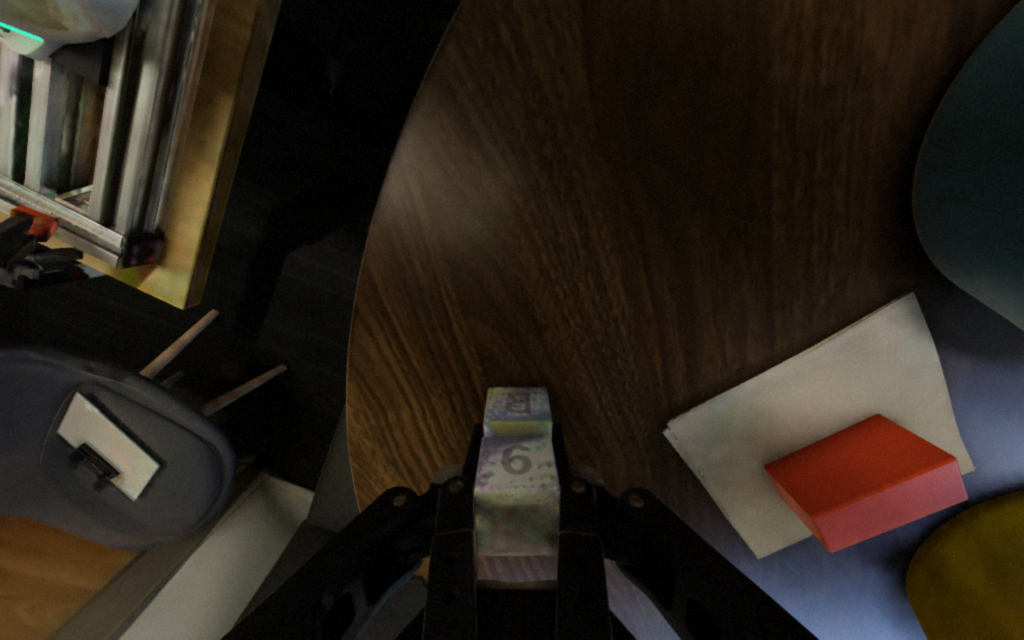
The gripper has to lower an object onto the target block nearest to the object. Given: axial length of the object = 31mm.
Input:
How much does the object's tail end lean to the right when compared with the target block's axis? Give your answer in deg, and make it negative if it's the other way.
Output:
-0.2
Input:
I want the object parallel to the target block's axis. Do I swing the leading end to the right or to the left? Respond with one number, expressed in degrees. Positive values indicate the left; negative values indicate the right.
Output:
0.2
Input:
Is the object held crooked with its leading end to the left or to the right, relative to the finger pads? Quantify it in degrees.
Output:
0.2° left
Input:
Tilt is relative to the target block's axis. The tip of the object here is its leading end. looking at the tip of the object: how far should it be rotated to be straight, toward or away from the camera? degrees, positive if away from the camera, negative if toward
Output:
-4.0°
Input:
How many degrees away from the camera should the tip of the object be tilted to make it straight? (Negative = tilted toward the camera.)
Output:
-4.0°
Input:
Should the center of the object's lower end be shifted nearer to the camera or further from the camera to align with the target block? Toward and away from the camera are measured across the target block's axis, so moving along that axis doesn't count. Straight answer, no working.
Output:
nearer
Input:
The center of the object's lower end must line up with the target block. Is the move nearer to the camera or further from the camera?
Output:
nearer
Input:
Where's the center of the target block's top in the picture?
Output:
(517, 450)
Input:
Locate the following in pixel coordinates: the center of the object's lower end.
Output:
(517, 464)
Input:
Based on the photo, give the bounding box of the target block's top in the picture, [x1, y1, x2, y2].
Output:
[482, 422, 553, 477]
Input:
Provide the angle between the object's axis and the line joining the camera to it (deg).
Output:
39.2
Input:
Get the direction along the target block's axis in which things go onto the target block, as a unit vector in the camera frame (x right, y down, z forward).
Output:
[0.00, -0.33, 0.94]
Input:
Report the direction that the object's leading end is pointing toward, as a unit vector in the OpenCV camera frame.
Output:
[0.01, -0.27, 0.96]
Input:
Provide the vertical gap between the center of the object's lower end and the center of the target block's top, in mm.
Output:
1.5
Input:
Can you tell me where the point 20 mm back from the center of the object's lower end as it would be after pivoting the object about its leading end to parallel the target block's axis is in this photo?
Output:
(517, 503)
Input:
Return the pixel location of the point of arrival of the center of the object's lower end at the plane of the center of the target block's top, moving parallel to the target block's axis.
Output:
(516, 461)
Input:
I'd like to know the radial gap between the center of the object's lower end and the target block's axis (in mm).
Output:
6.0
